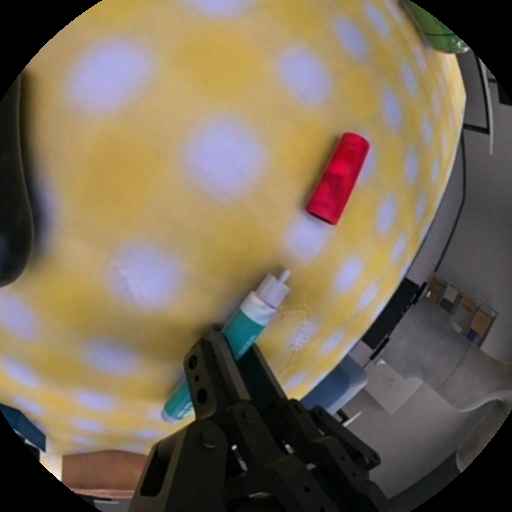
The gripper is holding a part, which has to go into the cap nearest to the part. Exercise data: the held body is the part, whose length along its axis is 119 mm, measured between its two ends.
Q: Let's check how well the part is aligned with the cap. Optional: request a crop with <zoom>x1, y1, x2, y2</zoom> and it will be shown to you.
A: <zoom>200, 160, 400, 360</zoom>
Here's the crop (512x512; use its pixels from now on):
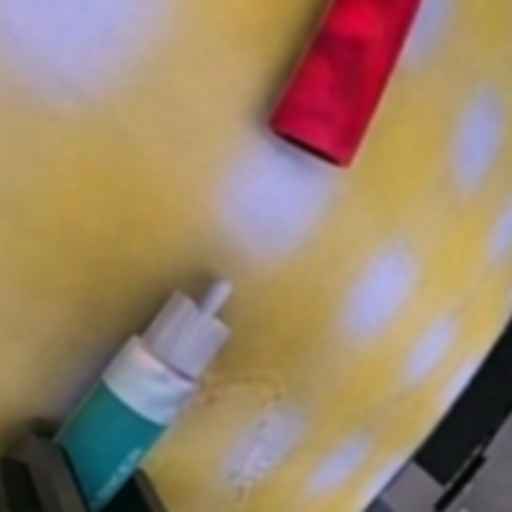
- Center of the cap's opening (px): [307, 147]
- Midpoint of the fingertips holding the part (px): [66, 506]
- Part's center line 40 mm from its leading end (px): [98, 449]
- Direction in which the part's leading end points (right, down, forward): [0.59, -0.81, -0.01]
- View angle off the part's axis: 88.3°
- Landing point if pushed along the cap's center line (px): [298, 142]
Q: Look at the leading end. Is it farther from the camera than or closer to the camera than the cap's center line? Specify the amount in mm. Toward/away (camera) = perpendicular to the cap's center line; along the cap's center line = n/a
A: Hard to tell from this view: probably between 3.0 mm closer and 16.0 mm farther. I'd look again from closer, or from another side.
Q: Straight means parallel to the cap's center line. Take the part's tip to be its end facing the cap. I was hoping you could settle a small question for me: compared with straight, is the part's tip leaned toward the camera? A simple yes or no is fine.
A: No
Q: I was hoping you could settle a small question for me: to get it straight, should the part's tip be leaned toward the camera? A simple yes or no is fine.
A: Yes
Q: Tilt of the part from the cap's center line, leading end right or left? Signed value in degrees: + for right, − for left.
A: +7.4
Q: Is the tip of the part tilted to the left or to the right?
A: The tip is tilted to the right.
